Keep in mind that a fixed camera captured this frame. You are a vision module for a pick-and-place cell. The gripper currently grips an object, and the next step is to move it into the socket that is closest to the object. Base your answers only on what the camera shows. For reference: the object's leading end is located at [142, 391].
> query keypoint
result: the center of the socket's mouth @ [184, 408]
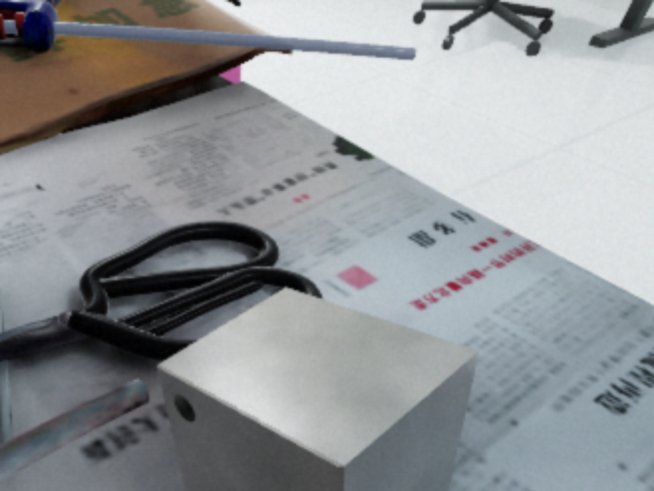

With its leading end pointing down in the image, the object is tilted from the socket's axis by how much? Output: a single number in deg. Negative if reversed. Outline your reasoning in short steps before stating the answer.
Leading end at [142, 391]
20 mm back along its center line: [43, 441]
If it were straight, that would be at [46, 450]
The difference has a component of 9.0 px up in the image
At about 6.24 px/mm, that's 9.0 / 6.24 = 1.4 mm
Its back end leans asin(1.4 / 20) = 4° that way, so its leading end points down in the image
=> 4
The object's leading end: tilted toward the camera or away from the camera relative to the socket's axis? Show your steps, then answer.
Leading end at [142, 391]
20 mm back along its center line: [43, 441]
If it were straight, that would be at [46, 450]
The difference has a component of 1.9 px toward the camera
At about 1.36 px/mm, that's 1.9 / 1.36 = 1.4 mm
Its back end leans asin(1.4 / 20) = 4° that way, so its leading end points away from the camera
=> away
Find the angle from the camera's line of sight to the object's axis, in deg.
63°
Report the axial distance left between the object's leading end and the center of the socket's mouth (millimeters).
5.7 mm
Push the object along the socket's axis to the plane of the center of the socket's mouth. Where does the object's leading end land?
[167, 375]
